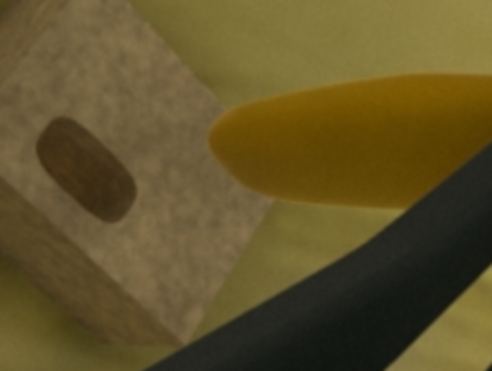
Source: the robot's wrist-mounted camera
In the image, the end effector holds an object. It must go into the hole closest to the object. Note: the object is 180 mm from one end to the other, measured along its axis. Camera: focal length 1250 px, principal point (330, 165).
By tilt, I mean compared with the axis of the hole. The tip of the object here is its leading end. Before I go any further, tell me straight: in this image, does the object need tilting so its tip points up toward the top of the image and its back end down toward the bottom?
No

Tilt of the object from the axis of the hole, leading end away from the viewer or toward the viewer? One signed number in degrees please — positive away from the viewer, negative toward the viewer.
1

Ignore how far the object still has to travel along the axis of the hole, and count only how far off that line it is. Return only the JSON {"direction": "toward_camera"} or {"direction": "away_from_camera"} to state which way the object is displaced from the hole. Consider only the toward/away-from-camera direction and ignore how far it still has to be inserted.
{"direction": "away_from_camera"}

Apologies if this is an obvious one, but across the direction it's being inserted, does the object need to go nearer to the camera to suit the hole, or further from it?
nearer
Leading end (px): (227, 155)
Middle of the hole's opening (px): (87, 170)
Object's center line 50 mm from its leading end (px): (451, 142)
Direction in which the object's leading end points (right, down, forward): [-0.67, 0.03, 0.74]
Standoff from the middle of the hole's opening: 33 mm
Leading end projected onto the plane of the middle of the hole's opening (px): (118, 171)
